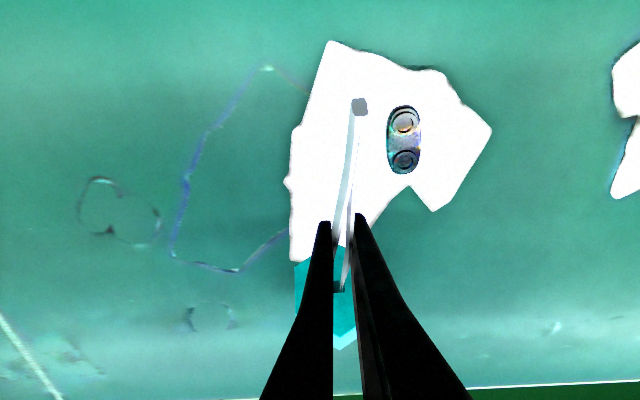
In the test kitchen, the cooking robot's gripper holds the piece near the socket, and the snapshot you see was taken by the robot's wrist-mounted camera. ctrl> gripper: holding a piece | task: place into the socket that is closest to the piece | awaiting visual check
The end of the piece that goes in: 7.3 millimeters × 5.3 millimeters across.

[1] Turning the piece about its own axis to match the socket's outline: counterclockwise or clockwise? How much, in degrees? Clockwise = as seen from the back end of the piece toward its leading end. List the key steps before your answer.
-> Across its leading end, its midline runs from x=327, y=290 to x=341, y=289
Matched to the socket, that would run from x=327, y=290 to x=341, y=289
So it's rolled about 0°
Answer: 0 deg

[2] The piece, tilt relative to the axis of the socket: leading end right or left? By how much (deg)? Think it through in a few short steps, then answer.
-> Leading end at x=334, y=290
50 mm back along its center line: x=340, y=249
If it were straight, that would be at x=333, y=249
The difference has a component of 7.0 px right
At about 3.09 px/mm, that's 7.0 / 3.09 = 2.3 mm
Its back end leans asin(2.3 / 50) = 3° that way, so its leading end points left
Answer: Left, 3 deg

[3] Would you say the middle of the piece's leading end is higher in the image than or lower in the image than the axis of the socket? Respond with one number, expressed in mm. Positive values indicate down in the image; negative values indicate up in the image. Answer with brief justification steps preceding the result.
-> Leading end at x=334, y=290, socket at x=336, y=286
Gap along the axis ≈ 12.5 mm
Pushed straight in, it lands at x=334, y=297
Its miss has a component of 10.4 px down in the image
Scale that way ≈ 2.09 px/mm
Offset = 10.4 / 2.09 = 5.0 mm
Answer: +5.0

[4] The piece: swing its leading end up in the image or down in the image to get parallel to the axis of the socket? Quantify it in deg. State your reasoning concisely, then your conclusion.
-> Leading end at x=334, y=290
50 mm back along its center line: x=340, y=249
If it were straight, that would be at x=333, y=249
The difference has a component of 0.5 px up in the image
At about 2.91 px/mm, that's 0.5 / 2.91 = 0.2 mm
Its back end leans asin(0.2 / 50) = 0° that way
Answer: 0 deg

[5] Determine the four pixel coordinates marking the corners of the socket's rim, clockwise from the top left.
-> x=327, y=281, x=344, y=280, x=345, y=292, x=328, y=293

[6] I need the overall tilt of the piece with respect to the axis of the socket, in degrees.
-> 3 deg

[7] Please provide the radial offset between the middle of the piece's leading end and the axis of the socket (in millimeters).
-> 5.1 mm
